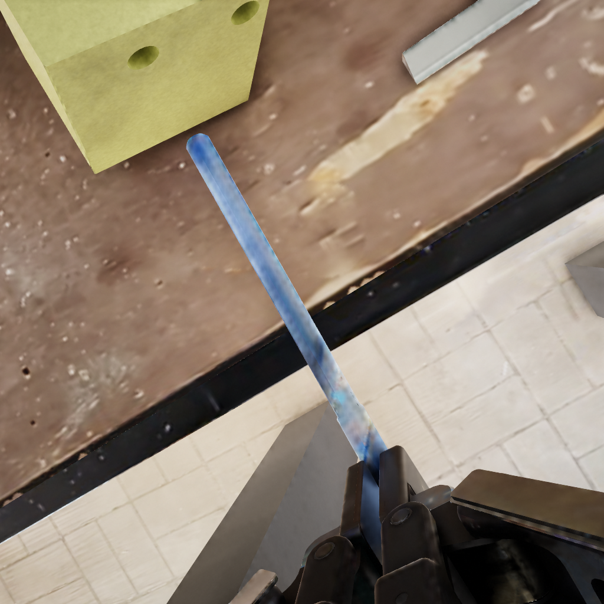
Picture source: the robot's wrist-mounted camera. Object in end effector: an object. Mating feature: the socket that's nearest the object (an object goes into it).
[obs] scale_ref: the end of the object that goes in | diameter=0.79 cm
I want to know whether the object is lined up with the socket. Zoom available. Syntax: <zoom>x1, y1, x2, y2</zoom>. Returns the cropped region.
<zoom>20, 0, 320, 300</zoom>
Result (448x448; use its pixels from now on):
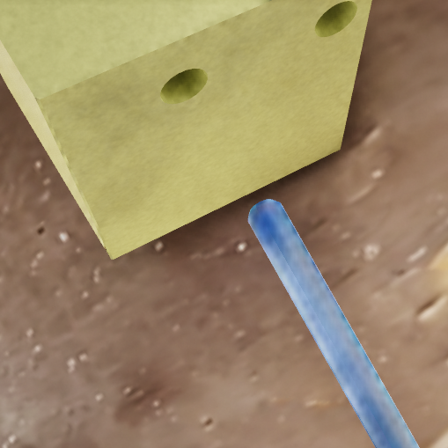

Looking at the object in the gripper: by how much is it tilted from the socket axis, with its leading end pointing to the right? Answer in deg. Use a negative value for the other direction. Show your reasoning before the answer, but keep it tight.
Leading end at (261, 207)
50 mm back along its center line: (376, 412)
If it were straight, that would be at (383, 409)
The difference has a component of 6.9 px to the left
At about 4.78 px/mm, that's 6.9 / 4.78 = 1.4 mm
Its back end leans asin(1.4 / 50) = 2° that way, so its leading end points to the right
Answer: 2

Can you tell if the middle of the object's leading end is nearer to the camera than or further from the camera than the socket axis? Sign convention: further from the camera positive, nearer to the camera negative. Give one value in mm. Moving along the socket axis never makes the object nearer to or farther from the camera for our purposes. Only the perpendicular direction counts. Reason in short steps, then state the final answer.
Leading end at (261, 207), socket at (184, 86)
Gap along the axis ≈ 32.2 mm
Pushed straight in, it lands at (183, 77)
Its miss has a component of 8.7 px nearer to the camera
Scale that way ≈ 2.5 px/mm
Offset = 8.7 / 2.5 = 3.5 mm
Answer: -3.5

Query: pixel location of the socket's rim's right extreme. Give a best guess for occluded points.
(206, 73)

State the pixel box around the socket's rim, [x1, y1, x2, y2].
[160, 68, 207, 104]

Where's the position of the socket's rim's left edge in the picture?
(161, 100)

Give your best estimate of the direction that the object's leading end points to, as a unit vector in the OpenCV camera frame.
[-0.49, -0.87, 0.06]

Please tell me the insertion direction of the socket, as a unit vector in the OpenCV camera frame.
[-0.52, -0.86, 0.01]

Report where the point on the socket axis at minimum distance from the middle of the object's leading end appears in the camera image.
(260, 214)
